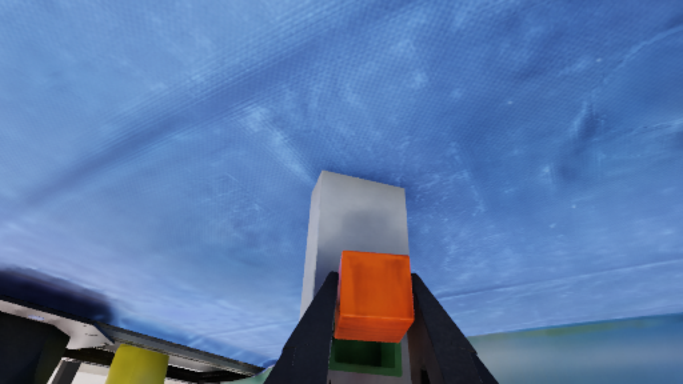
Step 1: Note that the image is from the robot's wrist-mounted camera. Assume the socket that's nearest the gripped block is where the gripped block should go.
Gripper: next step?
Tilt the gripped block's back end 13° right and 4° down in the image, pivoting on its leading end. Shift the gripped block 4.3 mm right and 5.3 mm down in the image. Then slide it straight in.
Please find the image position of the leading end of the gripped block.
(366,309)
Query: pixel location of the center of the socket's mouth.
(365,332)
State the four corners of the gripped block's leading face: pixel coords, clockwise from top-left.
(336,278), (396,282), (399,343), (333,339)
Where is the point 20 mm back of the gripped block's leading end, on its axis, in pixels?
(374,288)
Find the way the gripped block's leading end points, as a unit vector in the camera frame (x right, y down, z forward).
[-0.09, 0.61, 0.78]
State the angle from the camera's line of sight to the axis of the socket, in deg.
25°
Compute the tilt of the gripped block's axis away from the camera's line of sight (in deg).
23°
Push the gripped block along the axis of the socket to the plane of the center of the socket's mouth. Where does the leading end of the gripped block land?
(355,318)
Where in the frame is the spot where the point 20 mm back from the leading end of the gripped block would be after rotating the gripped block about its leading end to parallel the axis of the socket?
(386,293)
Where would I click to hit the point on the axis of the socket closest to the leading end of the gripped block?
(377,323)
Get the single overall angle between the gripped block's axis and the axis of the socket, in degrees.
13°
